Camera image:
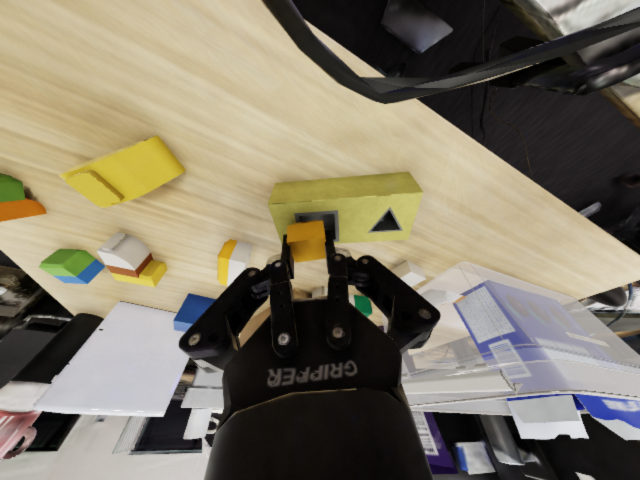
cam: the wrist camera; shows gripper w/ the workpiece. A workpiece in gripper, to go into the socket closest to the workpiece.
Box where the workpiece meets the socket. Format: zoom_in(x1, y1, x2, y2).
zoom_in(250, 190, 350, 290)
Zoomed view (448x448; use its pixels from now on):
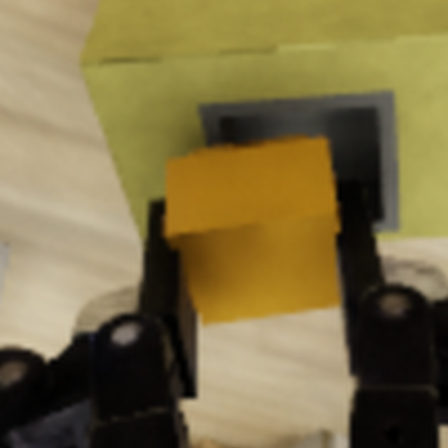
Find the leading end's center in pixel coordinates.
(258, 183)
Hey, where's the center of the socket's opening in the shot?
(305, 172)
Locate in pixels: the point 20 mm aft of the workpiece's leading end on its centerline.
(263, 257)
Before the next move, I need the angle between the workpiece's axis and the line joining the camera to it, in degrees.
48.3 deg
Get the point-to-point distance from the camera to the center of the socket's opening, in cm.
18.2 cm
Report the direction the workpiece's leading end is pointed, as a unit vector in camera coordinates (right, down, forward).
[-0.09, -0.78, 0.62]
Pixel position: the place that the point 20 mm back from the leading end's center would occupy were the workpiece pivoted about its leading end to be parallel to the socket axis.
(252, 251)
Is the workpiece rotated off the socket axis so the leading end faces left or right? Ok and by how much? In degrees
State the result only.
left, 6.5 deg
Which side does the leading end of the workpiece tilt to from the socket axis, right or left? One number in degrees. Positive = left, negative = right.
6.5
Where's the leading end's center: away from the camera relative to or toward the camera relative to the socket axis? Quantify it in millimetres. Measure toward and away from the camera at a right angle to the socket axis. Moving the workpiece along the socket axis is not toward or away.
away, 1.4 mm
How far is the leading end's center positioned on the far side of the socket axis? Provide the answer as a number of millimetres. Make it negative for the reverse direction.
1.4
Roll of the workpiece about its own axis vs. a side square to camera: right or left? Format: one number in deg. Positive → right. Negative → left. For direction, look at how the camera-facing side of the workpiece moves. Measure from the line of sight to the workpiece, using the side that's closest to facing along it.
-7.0
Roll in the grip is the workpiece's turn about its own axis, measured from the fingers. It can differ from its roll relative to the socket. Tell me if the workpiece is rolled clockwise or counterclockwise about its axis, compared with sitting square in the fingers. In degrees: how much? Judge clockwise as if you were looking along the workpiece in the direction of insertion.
counterclockwise, 4.4 deg
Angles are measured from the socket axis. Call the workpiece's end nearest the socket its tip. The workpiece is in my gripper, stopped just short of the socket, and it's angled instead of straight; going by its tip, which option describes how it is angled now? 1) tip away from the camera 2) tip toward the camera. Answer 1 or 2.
2
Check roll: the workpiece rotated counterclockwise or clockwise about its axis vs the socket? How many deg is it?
counterclockwise, 1.1 deg
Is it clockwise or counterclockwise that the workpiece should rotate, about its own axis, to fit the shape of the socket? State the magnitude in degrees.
clockwise, 1.1 deg
